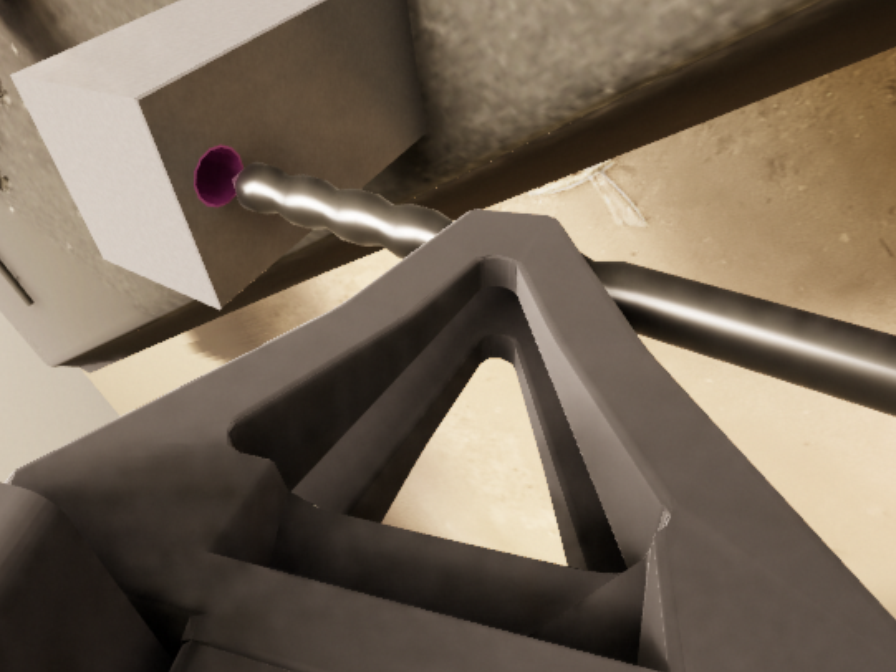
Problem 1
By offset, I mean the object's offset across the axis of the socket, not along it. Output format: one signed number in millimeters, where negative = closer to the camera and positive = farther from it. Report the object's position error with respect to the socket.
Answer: 3

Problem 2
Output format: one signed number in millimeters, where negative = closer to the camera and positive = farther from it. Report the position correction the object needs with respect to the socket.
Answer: -3

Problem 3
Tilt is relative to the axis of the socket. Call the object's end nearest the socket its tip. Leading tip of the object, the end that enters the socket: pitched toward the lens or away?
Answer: Toward the lens

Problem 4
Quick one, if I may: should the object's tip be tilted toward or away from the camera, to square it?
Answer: Away
